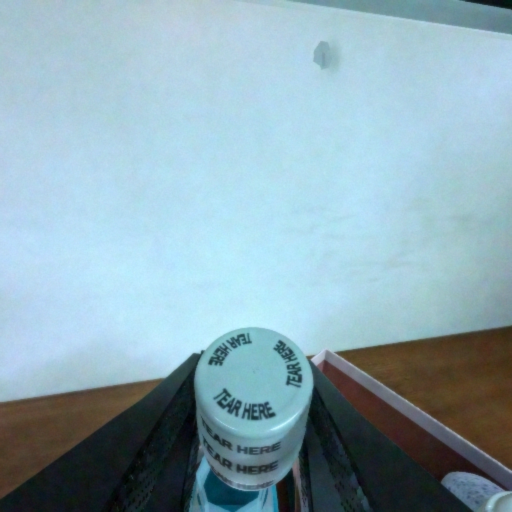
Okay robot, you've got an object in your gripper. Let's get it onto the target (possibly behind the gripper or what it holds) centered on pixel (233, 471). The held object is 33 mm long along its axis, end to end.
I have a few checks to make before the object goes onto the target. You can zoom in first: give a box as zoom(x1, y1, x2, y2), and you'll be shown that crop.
zoom(130, 262, 380, 512)
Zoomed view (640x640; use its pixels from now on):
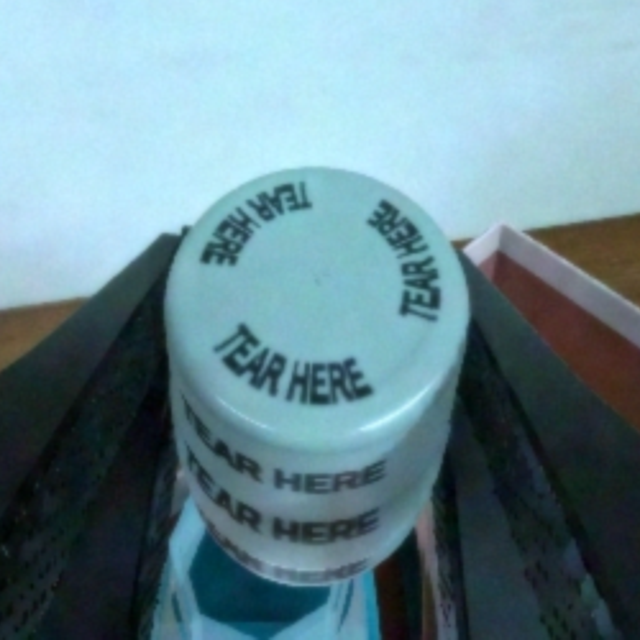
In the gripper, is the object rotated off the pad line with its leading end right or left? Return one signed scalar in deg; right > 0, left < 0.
0
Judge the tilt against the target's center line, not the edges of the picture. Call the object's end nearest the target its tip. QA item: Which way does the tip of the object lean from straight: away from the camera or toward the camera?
The tip leans 8° away from the camera.
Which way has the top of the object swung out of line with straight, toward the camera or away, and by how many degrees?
Toward the camera, 8°
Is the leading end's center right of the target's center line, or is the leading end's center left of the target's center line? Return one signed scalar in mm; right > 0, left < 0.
6
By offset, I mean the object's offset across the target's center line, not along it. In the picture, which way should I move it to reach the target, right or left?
left
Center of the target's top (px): [263, 535]
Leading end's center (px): [309, 430]
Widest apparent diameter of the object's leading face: 277 px
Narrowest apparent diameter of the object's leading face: 250 px
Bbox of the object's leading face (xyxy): [183, 313, 434, 589]
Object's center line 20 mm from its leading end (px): [314, 344]
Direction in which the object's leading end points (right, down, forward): [-0.04, 0.84, 0.55]
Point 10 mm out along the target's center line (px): [263, 494]
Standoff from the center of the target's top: 24 mm
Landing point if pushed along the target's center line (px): [305, 537]
